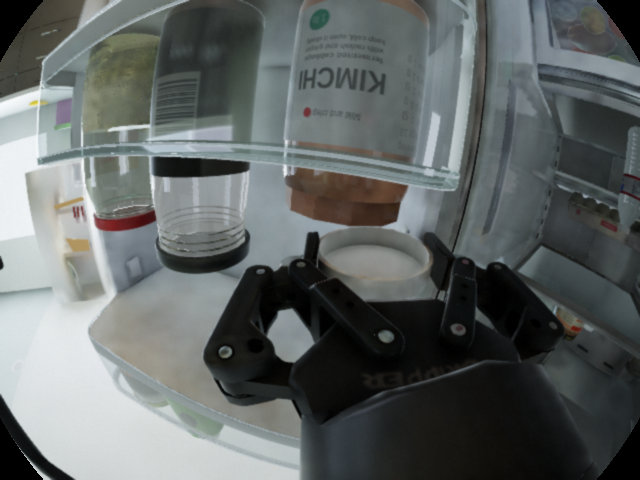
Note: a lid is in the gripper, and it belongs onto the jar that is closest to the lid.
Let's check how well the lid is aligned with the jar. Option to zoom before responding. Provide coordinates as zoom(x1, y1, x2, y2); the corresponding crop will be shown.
zoom(240, 70, 580, 410)
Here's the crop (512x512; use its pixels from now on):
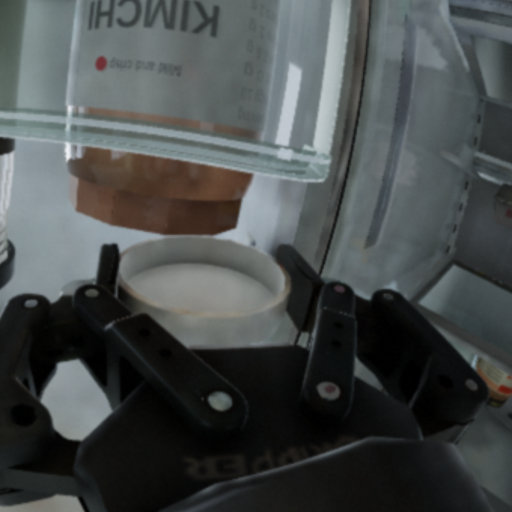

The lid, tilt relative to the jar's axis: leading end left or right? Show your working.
Leading end at (202, 267)
10 mm back along its center line: (200, 288)
If it were straight, that would be at (198, 288)
The difference has a component of 2.4 px right
At about 2.36 px/mm, that's 2.4 / 2.36 = 1.0 mm
Its back end leans asin(1.0 / 10) = 6° that way, so its leading end points left
Final answer: Left

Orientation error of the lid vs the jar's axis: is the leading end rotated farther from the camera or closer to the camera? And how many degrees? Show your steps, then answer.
Leading end at (202, 267)
10 mm back along its center line: (200, 288)
If it were straight, that would be at (198, 288)
The difference has a component of 0.6 px farther from the camera
At about 1.04 px/mm, that's 0.6 / 1.04 = 0.6 mm
Its back end leans asin(0.6 / 10) = 3° that way, so its leading end points closer to the camera
Final answer: Closer, 3 deg
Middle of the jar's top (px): (153, 206)
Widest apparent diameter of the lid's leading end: 180 px
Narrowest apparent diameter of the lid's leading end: 81 px
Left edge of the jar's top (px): (72, 194)
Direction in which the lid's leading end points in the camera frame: [0.00, -0.91, -0.41]

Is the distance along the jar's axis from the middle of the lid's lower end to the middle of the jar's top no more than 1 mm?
No
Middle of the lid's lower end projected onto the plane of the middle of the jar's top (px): (212, 217)
